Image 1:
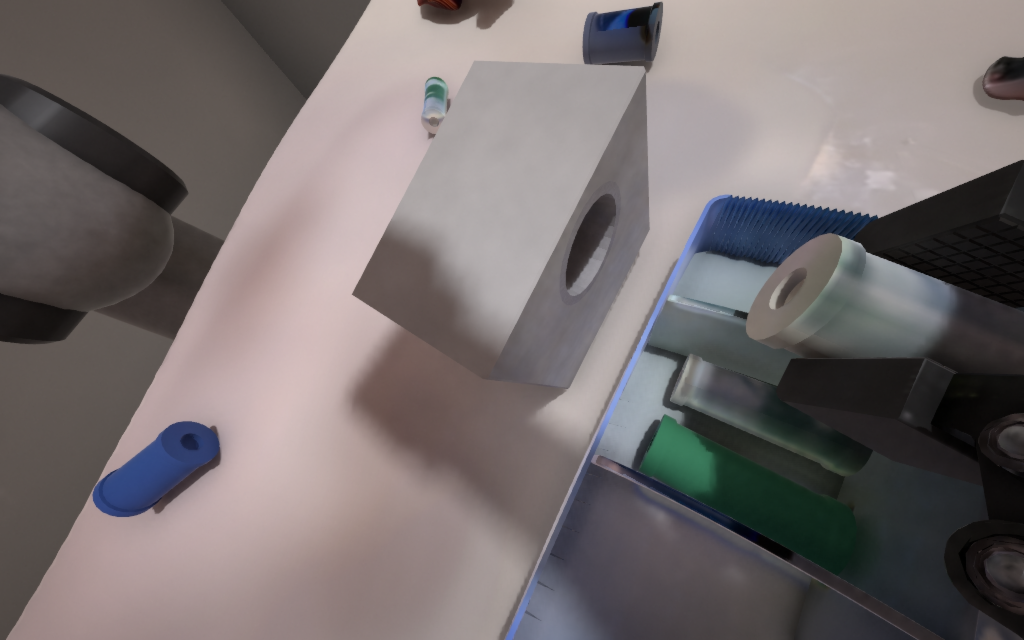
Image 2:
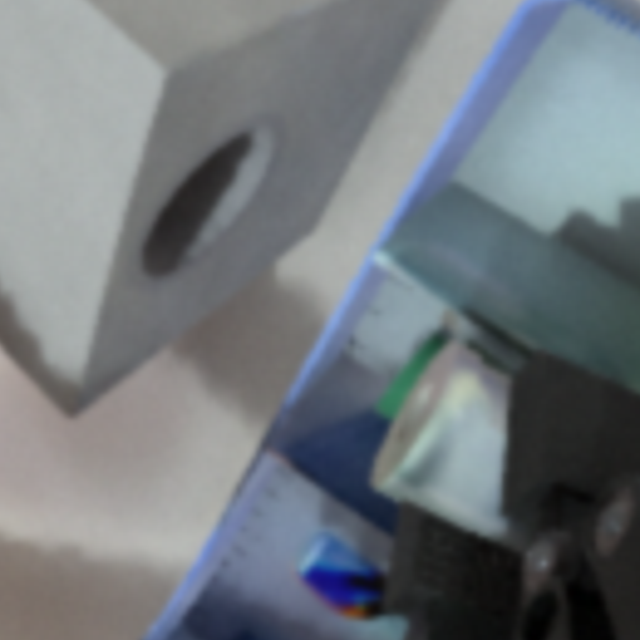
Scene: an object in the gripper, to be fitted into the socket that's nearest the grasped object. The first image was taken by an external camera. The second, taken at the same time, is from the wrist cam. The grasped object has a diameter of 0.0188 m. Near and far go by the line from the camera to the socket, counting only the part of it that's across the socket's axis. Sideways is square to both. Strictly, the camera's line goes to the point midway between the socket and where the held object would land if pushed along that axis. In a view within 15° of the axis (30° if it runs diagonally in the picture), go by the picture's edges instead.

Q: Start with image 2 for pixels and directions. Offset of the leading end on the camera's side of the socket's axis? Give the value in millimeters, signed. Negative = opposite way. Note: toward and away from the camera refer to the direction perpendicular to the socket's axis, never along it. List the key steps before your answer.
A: Image 2: leading end at [413, 413], socket at [209, 204]
Image 1: leading end at [787, 288], socket at [592, 247]
Let g be the gap along the axis, d the offset away from image 2's camera, and s the offset downward in image 2
s ≈ 3.4 mm
In image 2 it looks 31.7 mm out along the axis: 0.95 g + 0.33 d - 0.01 s = 31.7
In image 1 it looks -3.3 mm across the axis (down is positive): 0.93 d + 0.37 s = -3.3
Solving: g = 35.1 mm, d = -4.9 mm
Answer: 4.9
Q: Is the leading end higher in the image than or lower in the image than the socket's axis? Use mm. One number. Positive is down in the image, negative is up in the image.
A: 3.4
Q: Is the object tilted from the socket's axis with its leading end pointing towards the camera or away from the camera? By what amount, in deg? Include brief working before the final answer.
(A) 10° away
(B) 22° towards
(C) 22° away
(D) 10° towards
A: If it were straight, the object would be seen about 90° from end-on
It's seen about 100° from end-on
Its tail end leans 100 - 90 = 10° away from the camera, so its leading end points towards the camera
Answer: D
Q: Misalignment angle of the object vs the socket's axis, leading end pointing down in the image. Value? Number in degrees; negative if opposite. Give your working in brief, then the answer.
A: Leading end at [413, 413]
10 mm back along its center line: [490, 454]
If it were straight, that would be at [484, 468]
The difference has a component of 14.6 px up in the image
At about 8.86 px/mm, that's 14.6 / 8.86 = 1.6 mm
Its tail end leans asin(1.6 / 10) = 9° that way, so its leading end points down in the image
Answer: 9
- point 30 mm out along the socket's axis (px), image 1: [738, 295]
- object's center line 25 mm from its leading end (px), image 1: [968, 365]
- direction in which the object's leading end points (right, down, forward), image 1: [-0.85, -0.47, 0.23]
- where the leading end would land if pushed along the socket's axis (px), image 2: [180, 217]
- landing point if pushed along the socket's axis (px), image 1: [590, 230]
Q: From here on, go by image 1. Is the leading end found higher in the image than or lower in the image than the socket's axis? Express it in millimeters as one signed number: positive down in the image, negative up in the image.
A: -3.4
